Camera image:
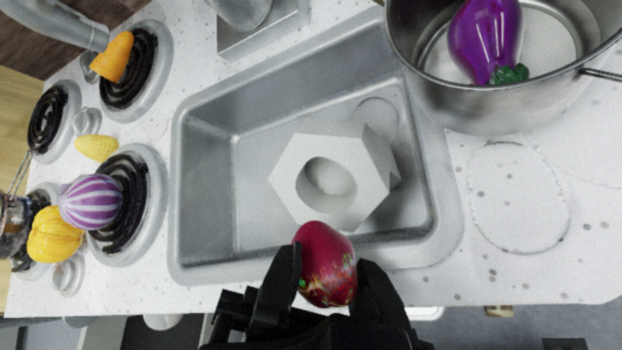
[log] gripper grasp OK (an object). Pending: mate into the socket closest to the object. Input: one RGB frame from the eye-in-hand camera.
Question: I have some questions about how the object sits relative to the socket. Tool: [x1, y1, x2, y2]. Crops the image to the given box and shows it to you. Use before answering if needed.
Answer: [200, 120, 430, 350]
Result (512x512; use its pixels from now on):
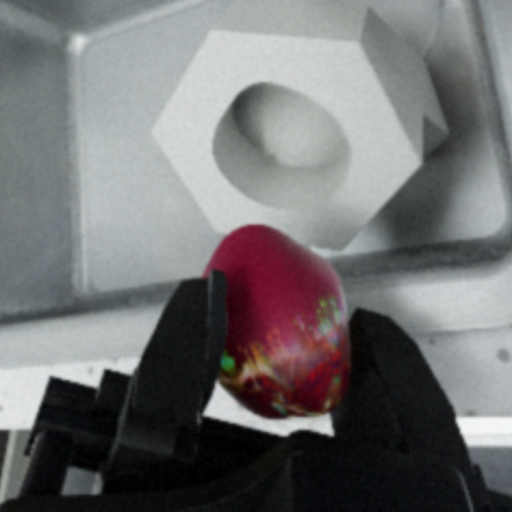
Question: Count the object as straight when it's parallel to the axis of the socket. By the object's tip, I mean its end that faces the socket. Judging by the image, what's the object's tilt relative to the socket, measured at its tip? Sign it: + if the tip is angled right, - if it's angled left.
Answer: -12°
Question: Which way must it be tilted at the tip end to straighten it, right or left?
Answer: right
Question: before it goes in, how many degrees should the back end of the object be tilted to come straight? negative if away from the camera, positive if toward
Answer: -15°
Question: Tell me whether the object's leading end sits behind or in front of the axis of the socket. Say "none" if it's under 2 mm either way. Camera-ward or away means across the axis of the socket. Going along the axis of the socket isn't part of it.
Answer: behind
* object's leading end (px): (268, 291)
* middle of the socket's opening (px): (280, 148)
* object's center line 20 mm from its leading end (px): (274, 335)
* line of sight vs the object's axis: 32°
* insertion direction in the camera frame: [0.23, -0.47, 0.85]
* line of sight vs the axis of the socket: 32°
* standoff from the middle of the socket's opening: 34.8 mm
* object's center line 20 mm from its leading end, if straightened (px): (252, 345)
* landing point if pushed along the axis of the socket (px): (290, 218)
